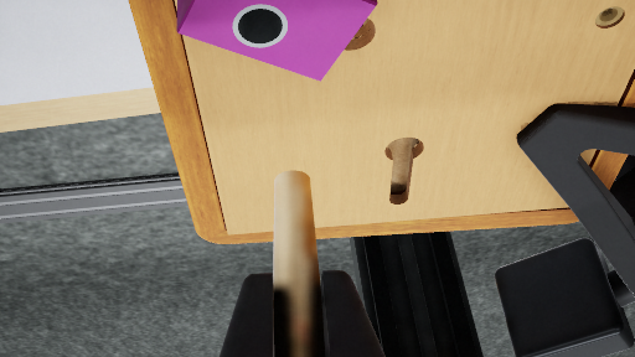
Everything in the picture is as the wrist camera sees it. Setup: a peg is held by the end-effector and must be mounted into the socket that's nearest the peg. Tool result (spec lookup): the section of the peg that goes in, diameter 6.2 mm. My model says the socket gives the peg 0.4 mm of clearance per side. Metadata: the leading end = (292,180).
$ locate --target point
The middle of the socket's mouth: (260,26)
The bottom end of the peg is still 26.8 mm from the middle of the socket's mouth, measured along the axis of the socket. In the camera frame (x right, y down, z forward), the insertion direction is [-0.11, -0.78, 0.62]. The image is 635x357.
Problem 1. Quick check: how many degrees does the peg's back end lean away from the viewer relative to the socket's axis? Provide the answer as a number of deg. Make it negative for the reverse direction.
+3
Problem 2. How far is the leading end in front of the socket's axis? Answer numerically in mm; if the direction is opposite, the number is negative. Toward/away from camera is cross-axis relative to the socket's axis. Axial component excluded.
-5.8
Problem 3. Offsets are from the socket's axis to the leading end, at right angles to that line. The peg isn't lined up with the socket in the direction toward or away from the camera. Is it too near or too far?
Too far
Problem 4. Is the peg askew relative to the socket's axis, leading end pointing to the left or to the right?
Right
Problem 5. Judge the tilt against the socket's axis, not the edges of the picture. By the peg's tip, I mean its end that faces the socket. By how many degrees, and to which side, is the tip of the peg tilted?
3° to the right
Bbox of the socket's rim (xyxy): [238, 8, 282, 43]
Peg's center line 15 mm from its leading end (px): (296,275)
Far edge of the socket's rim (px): (262,43)
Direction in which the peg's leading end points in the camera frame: [-0.05, -0.81, 0.58]
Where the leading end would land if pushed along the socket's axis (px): (278,52)
